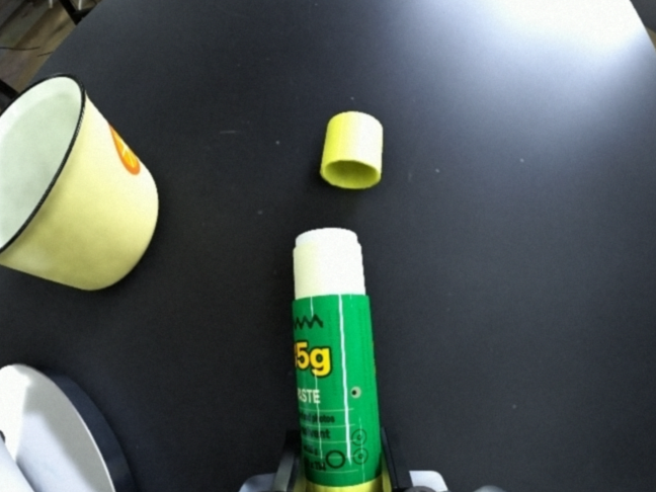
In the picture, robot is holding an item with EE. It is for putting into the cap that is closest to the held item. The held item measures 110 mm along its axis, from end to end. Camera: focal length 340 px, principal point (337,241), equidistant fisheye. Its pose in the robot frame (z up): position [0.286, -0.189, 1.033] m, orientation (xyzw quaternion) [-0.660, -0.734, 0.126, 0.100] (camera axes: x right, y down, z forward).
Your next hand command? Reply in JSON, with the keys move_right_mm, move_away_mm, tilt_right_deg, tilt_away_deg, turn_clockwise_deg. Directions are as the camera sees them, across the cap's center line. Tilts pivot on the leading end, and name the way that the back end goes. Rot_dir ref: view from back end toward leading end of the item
{"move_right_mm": 7.4, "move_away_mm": 18.7, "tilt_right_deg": -10, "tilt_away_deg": -1, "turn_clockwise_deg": 0}

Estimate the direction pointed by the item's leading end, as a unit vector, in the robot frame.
[-0.98, -0.18, 0.02]

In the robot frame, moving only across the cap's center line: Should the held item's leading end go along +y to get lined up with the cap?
Yes

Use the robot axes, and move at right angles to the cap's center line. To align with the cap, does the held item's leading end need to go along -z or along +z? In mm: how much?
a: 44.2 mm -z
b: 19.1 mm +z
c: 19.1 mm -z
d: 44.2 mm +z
c

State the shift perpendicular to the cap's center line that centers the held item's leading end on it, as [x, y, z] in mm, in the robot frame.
[-0.1, 6.3, -19.1]

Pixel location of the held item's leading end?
(326,237)

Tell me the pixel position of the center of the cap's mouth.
(350,175)

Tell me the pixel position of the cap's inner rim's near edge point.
(352,161)

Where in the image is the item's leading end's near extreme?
(326,227)

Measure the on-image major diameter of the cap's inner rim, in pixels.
55 px

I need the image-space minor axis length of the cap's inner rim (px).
27 px

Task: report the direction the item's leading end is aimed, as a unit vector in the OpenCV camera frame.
[-0.07, -0.95, 0.29]

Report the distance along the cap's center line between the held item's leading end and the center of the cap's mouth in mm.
40.3 mm

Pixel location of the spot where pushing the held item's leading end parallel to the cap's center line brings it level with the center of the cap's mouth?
(336,153)

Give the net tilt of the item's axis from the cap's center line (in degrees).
10 degrees
